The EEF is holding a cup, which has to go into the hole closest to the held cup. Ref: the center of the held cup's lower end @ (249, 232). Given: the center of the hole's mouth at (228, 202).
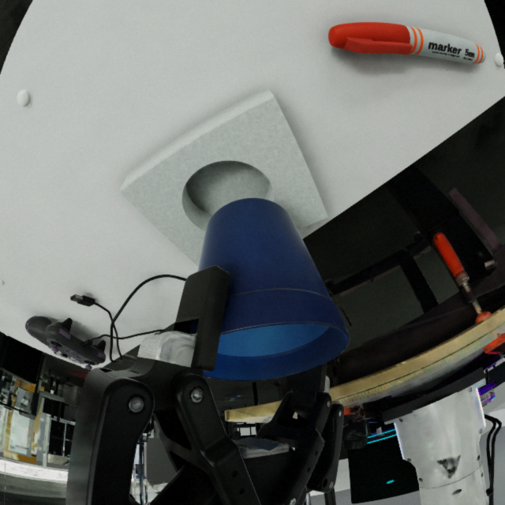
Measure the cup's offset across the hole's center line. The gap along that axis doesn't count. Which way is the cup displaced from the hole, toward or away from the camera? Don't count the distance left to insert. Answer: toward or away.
away

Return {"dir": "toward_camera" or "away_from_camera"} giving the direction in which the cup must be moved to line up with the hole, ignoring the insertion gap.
{"dir": "toward_camera"}

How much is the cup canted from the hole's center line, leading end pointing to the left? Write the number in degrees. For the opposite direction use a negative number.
+0.4

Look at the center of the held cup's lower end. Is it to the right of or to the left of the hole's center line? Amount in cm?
Right, 1.27 cm

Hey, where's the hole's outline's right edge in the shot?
(274, 198)

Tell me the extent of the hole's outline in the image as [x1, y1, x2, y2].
[182, 160, 273, 235]

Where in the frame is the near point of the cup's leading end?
(248, 196)

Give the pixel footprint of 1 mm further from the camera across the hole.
1.2

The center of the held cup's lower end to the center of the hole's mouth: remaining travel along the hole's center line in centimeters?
1.78 cm

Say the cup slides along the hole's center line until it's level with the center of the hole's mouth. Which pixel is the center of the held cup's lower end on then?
(247, 215)

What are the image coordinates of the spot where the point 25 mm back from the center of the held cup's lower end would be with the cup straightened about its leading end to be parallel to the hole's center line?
(253, 261)

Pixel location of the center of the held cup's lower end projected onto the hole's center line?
(228, 218)

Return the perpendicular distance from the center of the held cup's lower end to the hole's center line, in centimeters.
1.79 cm
